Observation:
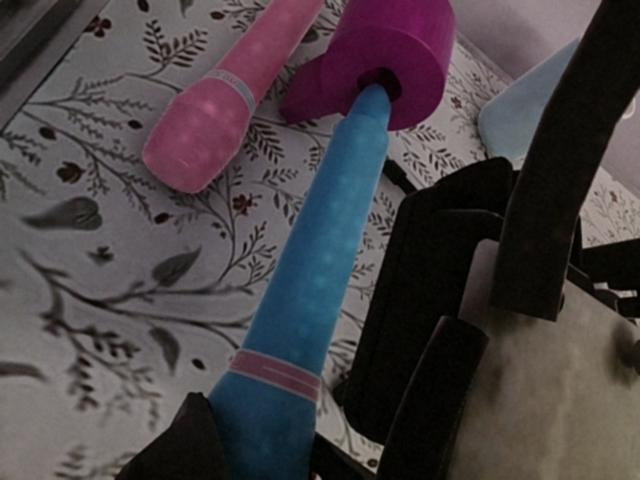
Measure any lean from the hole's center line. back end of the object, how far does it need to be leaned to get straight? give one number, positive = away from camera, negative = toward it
+4°
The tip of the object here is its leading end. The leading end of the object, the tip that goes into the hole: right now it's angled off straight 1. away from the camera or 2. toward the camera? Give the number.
1
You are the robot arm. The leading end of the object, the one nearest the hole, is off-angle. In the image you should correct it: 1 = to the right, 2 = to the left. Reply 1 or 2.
2
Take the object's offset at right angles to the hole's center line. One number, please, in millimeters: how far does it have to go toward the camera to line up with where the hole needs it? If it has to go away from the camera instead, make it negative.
+3 mm
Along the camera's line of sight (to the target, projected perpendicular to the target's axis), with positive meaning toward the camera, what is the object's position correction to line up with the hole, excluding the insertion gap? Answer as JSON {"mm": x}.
{"mm": 3}
